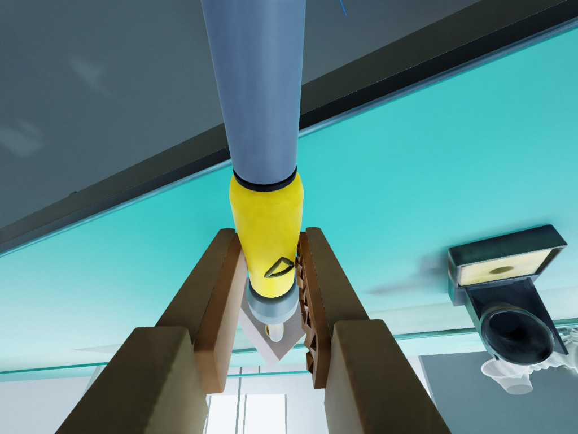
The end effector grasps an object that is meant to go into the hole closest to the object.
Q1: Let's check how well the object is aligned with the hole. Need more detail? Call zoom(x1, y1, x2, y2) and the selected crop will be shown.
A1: zoom(220, 300, 320, 400)
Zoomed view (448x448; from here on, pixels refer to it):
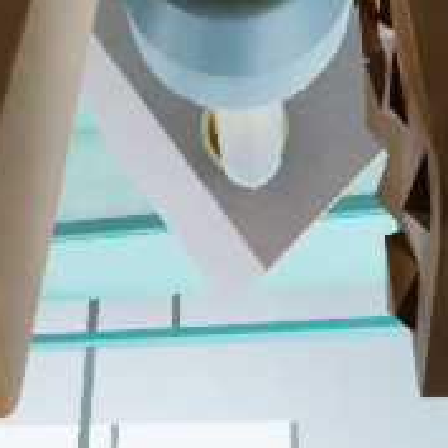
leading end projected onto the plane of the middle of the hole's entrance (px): (252, 184)
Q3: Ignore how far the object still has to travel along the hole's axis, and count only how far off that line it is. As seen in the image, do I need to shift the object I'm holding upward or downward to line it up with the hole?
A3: upward
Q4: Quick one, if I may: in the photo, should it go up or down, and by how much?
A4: Up, 7.4 mm
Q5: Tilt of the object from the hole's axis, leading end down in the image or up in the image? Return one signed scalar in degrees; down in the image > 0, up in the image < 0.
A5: 4.4
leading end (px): (253, 183)
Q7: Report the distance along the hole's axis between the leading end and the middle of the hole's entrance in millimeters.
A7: Hard to tell from nearly end-on: about 0 to 6 mm. A side view would help.
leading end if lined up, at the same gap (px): (245, 125)
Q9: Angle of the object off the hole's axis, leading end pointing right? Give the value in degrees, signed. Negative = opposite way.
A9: 10.0
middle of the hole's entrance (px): (244, 126)
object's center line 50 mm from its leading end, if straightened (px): (329, 110)
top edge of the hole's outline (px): (246, 86)
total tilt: 10.9°
